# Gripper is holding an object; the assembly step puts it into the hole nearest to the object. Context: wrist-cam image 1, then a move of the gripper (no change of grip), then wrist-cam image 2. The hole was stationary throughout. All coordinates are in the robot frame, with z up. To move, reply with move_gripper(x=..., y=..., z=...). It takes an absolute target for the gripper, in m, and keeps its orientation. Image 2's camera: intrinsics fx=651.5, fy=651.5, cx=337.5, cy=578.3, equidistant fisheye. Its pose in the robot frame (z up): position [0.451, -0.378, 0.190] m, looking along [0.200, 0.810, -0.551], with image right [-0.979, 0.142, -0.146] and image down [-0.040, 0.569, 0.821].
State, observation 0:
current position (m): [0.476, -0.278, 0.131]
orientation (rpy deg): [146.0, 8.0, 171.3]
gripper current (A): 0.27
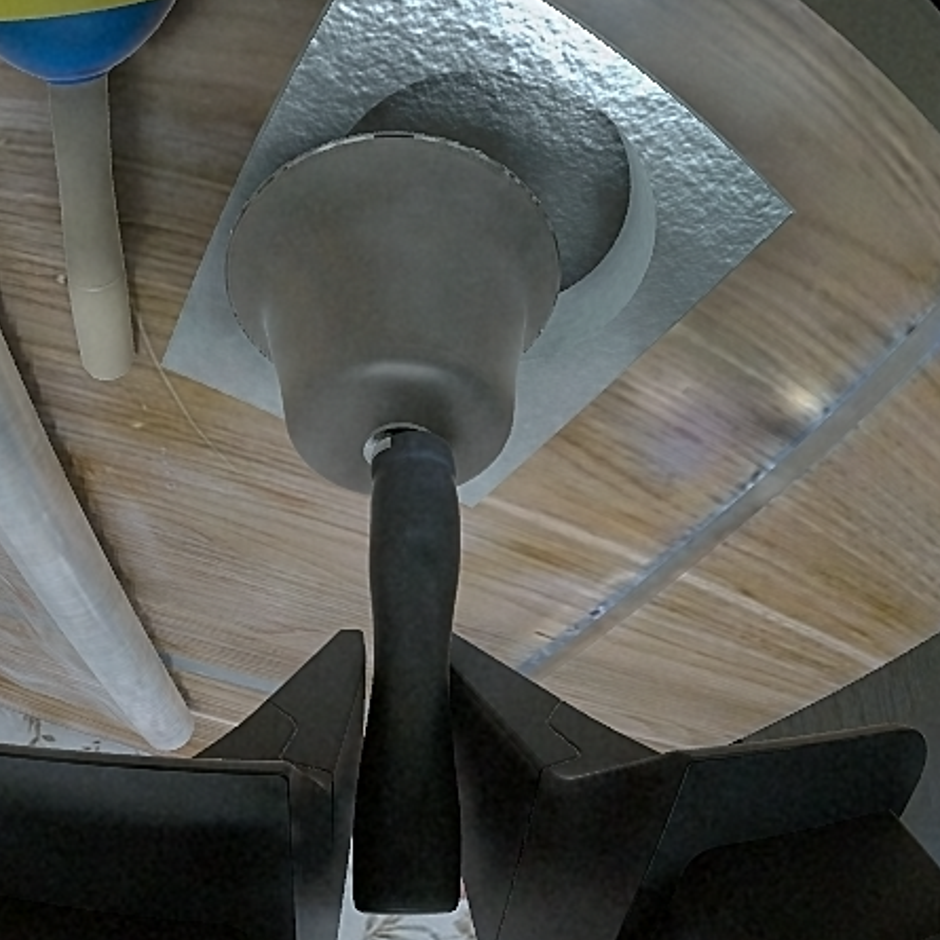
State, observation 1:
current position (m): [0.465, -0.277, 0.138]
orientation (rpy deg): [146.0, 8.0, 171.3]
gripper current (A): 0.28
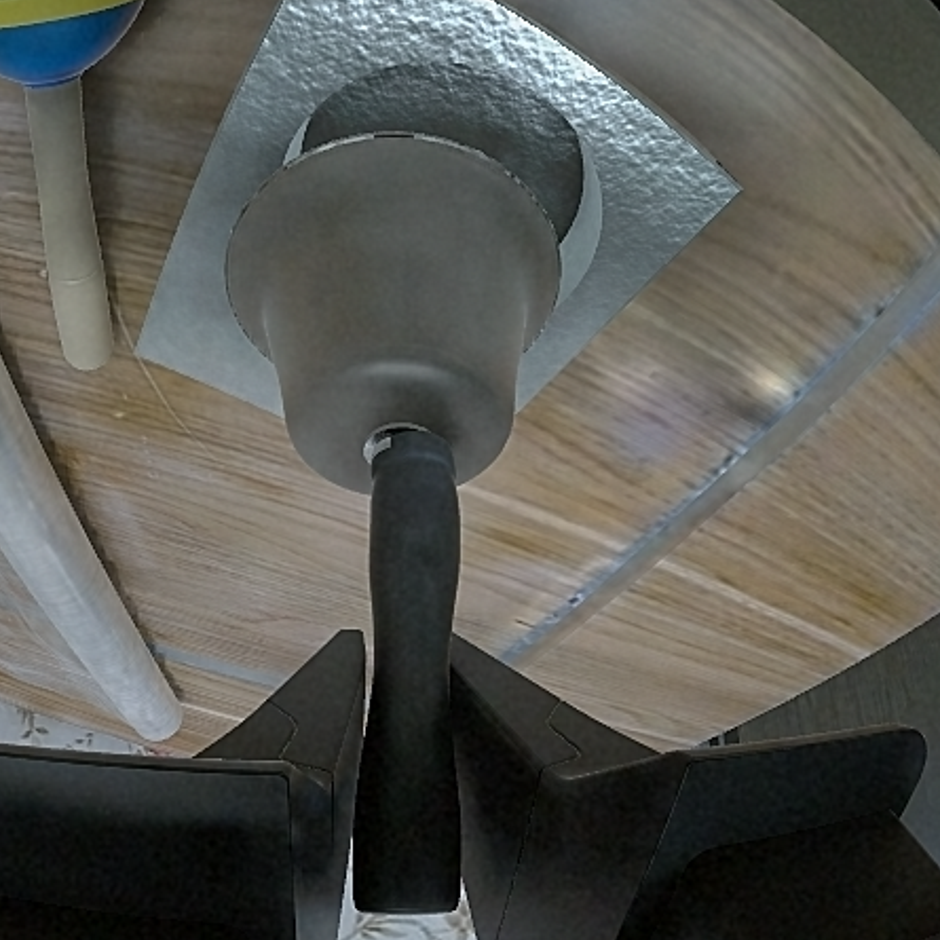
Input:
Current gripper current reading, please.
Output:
0.28 A
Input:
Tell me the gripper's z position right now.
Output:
0.138 m
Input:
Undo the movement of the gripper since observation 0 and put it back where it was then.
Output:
move_gripper(x=0.476, y=-0.278, z=0.131)
